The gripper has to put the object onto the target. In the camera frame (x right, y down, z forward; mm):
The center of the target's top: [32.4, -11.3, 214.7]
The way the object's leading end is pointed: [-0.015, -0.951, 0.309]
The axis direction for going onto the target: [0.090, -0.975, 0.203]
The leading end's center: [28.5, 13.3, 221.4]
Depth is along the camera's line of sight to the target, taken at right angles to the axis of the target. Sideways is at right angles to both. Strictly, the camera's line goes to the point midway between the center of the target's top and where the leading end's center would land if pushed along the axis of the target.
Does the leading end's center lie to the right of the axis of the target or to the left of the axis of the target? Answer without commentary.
Left

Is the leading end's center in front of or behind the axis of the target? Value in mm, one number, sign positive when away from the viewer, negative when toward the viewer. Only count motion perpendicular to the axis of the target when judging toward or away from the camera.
11.2

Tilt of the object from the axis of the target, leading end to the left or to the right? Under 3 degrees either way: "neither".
Left

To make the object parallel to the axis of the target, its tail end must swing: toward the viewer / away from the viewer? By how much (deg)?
Away, 5 degrees
